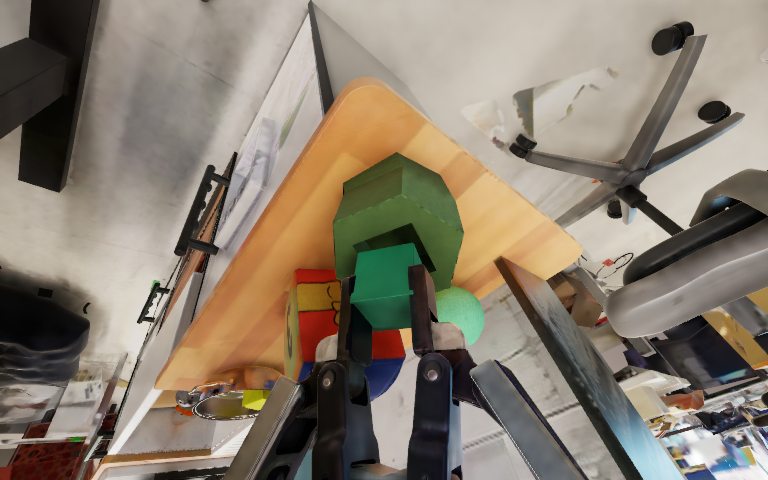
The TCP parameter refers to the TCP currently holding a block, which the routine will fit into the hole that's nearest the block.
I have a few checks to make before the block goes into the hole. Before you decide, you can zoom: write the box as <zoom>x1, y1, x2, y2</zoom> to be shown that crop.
<zoom>330, 200, 480, 350</zoom>
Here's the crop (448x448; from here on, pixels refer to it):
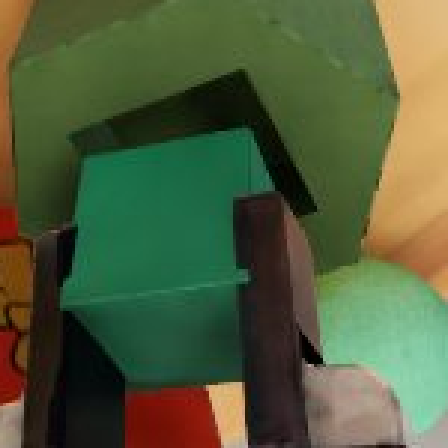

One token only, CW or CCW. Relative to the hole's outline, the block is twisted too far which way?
CW

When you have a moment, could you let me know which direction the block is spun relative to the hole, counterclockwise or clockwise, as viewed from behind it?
Clockwise

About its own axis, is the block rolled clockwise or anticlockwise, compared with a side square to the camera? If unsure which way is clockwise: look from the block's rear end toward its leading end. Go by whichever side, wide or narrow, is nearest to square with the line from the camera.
anticlockwise

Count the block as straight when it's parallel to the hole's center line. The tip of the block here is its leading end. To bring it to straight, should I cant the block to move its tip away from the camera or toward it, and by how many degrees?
Tip away from the camera, 11°

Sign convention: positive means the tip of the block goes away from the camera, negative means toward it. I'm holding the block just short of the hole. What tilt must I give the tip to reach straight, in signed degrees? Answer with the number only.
11

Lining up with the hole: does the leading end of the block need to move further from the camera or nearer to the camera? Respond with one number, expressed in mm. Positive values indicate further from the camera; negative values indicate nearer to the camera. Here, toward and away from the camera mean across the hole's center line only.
0.6
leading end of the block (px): (191, 194)
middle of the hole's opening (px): (194, 173)
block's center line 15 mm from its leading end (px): (187, 266)
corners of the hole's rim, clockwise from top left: (65, 135), (243, 67), (318, 211), (153, 263)
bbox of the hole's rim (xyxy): [65, 67, 318, 263]
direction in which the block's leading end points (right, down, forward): [0.07, -0.73, 0.68]
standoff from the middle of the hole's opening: 6.4 mm
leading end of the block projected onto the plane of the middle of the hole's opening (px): (192, 171)
